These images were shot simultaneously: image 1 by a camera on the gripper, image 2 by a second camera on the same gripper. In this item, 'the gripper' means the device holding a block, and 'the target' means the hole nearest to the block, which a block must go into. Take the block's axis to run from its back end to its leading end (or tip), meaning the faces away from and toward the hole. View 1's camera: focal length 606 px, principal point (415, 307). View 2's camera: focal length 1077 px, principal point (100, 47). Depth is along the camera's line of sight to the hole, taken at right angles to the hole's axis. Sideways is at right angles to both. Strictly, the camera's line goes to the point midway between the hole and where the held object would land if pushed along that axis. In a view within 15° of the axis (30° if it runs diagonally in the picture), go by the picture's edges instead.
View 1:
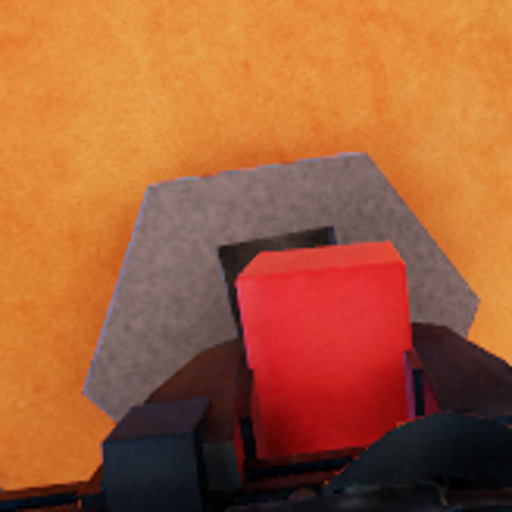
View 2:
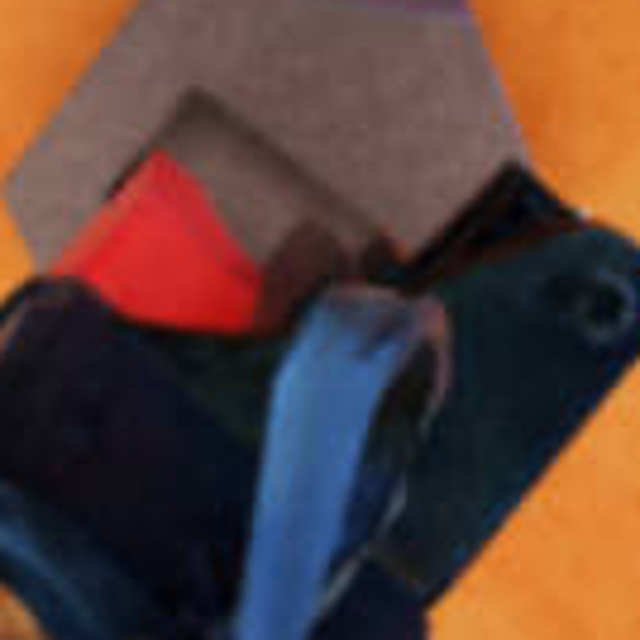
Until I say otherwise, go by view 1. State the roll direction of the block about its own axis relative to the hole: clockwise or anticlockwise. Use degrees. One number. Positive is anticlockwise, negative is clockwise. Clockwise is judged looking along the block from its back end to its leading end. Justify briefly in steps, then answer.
Across its leading end, its midline runs from (274, 378) to (402, 364)
Matched to the hole, that would run from (275, 383) to (401, 360)
So it's rolled about 4° clockwise
So: -4

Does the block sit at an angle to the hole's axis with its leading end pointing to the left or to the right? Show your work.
Leading end at (339, 371)
20 mm back along its center line: (339, 405)
If it were straight, that would be at (358, 404)
The difference has a component of 17.7 px to the left
At about 5.14 px/mm, that's 17.7 / 5.14 = 3.4 mm
Its back end leans asin(3.4 / 20) = 10° that way, so its leading end points to the right
So: right

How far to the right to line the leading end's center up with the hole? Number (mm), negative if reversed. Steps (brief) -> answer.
Leading end at (339, 371), hole at (298, 343)
Gap along the axis ≈ 25.8 mm
Pushed straight in, it lands at (320, 340)
Its miss has a component of 20.8 px to the right
Scale that way ≈ 3.81 px/mm
Offset = 20.8 / 3.81 = 5.5 mm
So: -5.5
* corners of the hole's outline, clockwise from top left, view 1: (215, 246), (333, 225), (370, 426), (265, 455)
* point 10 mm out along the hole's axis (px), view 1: (304, 355)
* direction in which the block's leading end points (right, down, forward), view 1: [-0.12, -0.23, 0.96]
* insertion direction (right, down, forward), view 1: [-0.31, -0.23, 0.92]
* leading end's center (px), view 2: (235, 331)
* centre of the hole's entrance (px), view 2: (274, 241)
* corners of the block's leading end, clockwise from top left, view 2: (158, 147), (434, 388), (309, 510), (40, 276)
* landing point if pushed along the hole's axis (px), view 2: (253, 262)

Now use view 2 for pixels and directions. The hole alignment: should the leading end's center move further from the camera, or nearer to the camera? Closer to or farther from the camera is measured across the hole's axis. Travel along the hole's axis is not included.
nearer

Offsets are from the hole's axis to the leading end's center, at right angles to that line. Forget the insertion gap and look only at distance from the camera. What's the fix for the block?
Move it toward the camera.
